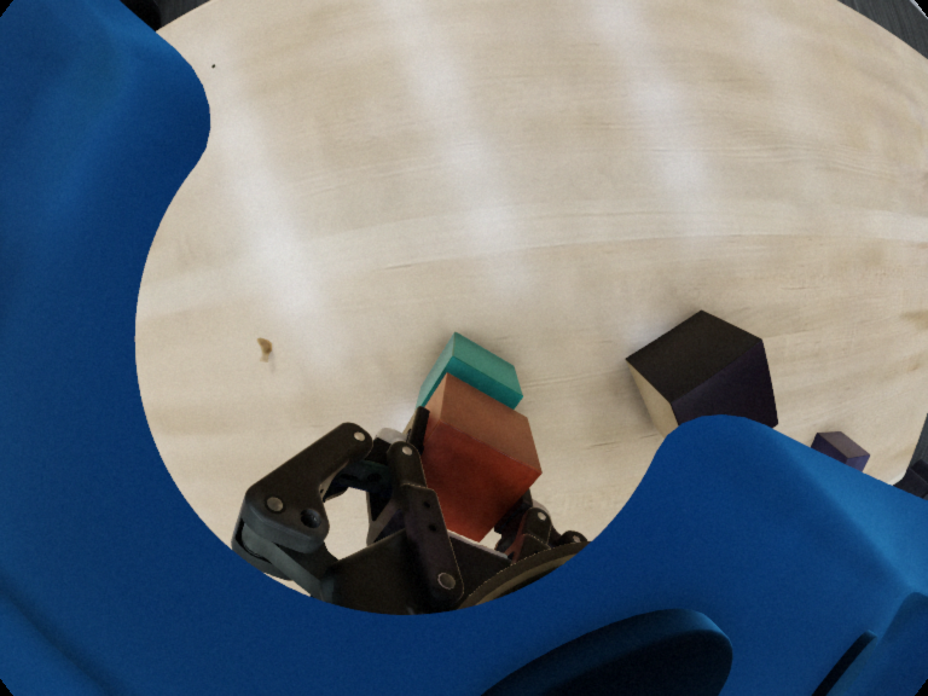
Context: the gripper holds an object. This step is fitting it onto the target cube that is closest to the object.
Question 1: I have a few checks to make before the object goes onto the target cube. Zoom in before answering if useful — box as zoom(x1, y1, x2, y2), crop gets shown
zoom(350, 300, 590, 540)
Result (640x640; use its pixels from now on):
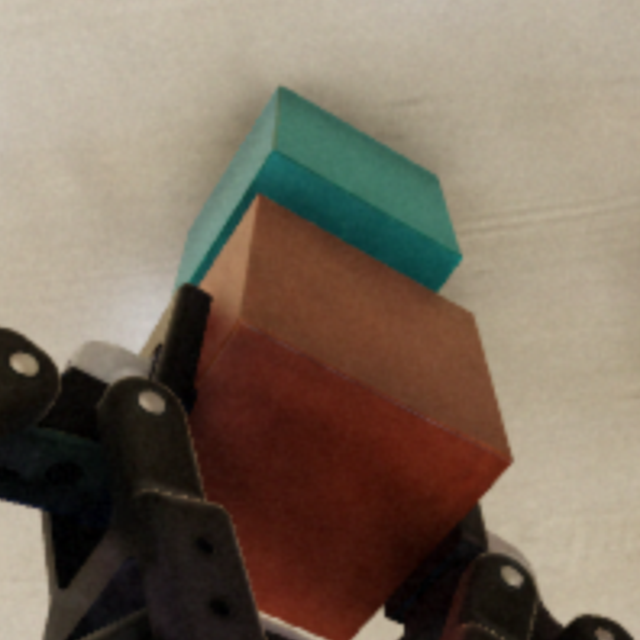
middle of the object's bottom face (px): (302, 349)
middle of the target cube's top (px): (312, 292)
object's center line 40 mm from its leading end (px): (297, 468)
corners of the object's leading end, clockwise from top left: (258, 191), (475, 313), (340, 484), (136, 381)
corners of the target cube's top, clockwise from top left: (274, 149), (466, 259), (346, 417), (162, 321)
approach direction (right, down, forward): [0.01, -0.32, 0.95]
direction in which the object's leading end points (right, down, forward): [0.02, -0.32, 0.95]
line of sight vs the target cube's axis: 28 deg
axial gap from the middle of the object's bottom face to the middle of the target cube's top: 5.8 mm
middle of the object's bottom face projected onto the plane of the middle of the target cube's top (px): (303, 335)
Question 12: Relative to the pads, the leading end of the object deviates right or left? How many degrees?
0 deg
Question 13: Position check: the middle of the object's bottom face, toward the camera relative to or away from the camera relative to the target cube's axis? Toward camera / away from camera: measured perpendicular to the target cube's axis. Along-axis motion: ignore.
away
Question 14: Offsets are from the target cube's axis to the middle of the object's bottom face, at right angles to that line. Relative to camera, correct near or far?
Near
